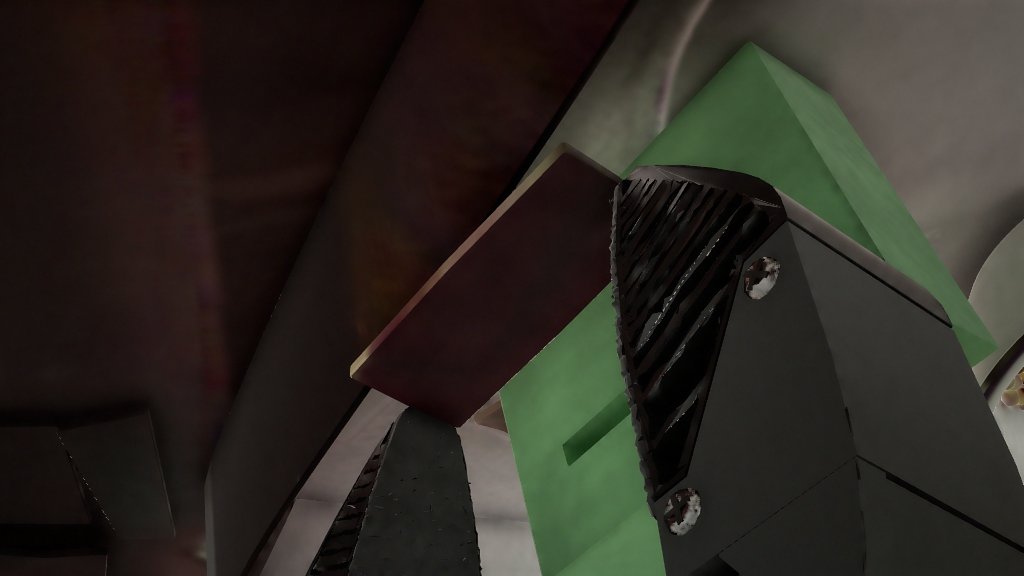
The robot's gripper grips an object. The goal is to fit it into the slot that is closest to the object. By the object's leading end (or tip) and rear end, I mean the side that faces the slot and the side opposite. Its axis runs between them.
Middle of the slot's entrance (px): (668, 365)
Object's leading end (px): (558, 331)
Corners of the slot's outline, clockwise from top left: (562, 445), (783, 248), (795, 270), (568, 467)
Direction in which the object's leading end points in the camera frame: [0.79, 0.44, 0.43]
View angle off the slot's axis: 47°
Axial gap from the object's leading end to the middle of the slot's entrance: 28 mm
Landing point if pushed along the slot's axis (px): (672, 374)
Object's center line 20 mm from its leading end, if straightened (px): (465, 296)
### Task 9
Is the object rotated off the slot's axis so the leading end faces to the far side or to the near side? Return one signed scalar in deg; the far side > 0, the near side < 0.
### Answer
-8
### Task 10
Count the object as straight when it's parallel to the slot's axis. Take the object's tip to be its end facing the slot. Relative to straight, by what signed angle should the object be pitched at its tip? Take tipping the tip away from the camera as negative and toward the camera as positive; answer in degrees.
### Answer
-8°
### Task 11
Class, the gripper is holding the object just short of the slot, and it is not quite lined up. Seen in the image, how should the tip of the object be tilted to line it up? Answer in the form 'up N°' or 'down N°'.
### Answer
up 7°
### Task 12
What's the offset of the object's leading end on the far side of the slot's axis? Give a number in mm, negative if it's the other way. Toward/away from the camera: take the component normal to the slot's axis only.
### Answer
-2
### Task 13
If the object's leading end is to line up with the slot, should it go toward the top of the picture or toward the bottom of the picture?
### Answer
Up
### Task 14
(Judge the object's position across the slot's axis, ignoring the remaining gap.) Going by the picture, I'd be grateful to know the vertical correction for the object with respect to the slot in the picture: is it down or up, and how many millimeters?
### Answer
Up, 1 mm
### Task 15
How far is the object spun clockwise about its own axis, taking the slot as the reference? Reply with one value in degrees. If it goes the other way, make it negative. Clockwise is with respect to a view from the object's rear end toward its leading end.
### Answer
1
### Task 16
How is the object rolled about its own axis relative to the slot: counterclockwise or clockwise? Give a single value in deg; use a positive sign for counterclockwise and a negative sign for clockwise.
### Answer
-1
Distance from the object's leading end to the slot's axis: 2 mm
